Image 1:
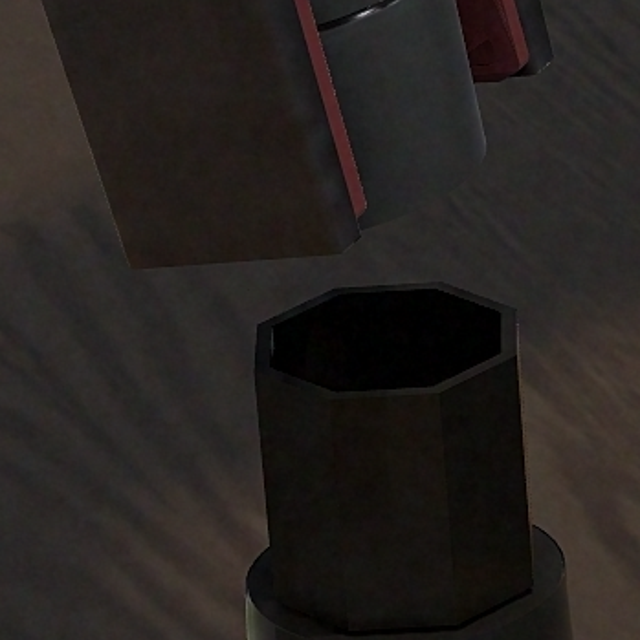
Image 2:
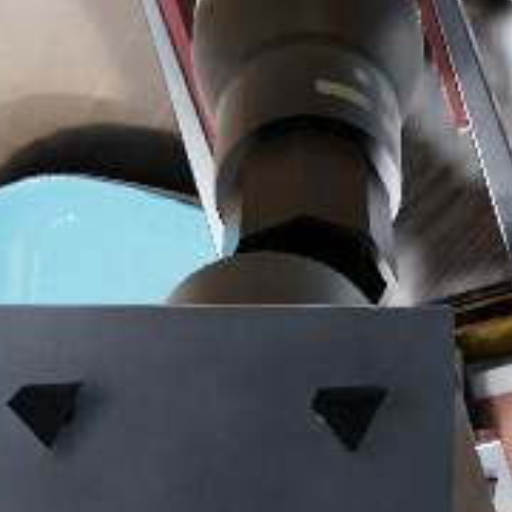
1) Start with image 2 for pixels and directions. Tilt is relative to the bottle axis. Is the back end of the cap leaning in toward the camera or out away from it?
toward
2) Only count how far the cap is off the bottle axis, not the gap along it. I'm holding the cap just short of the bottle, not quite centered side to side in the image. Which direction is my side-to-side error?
Leftward.
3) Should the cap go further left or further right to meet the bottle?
right
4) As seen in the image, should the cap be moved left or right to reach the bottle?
Right
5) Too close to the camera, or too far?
Too close.
